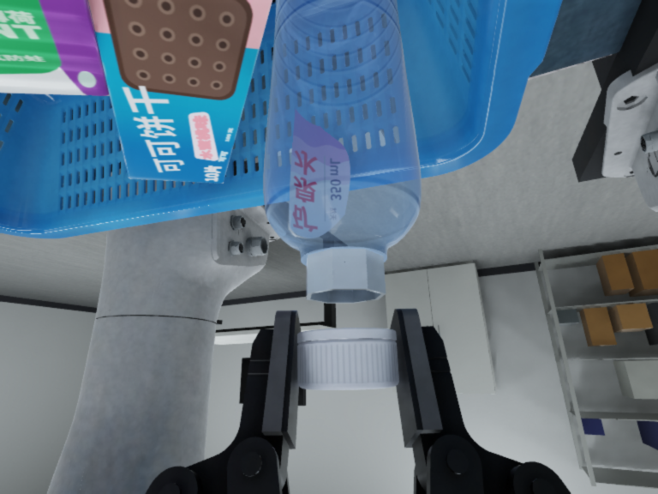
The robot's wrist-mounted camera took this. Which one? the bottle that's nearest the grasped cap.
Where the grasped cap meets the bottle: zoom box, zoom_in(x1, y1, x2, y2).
zoom_in(270, 210, 450, 390)
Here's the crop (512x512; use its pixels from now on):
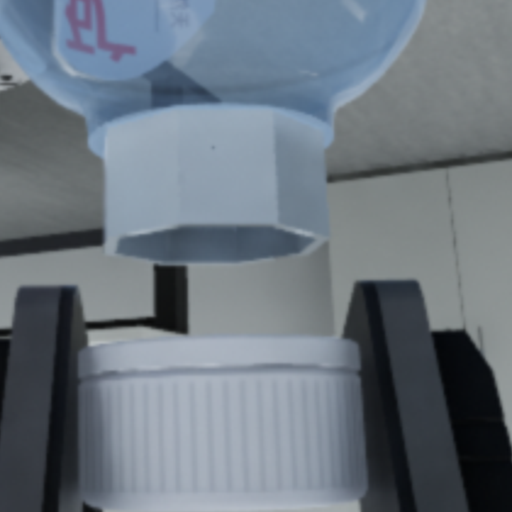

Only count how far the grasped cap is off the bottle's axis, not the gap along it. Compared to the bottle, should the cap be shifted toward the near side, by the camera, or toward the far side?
Toward the near side, 4 mm.

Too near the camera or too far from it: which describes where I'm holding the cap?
Too far from it.
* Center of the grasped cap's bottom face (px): [217, 348]
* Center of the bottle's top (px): [213, 246]
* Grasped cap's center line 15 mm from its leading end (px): [222, 483]
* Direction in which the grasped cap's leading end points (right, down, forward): [-0.02, -0.95, 0.32]
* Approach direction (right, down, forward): [-0.02, -0.95, 0.32]
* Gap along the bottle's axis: 11 mm
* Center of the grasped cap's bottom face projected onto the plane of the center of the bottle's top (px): [214, 252]
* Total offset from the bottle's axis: 4 mm
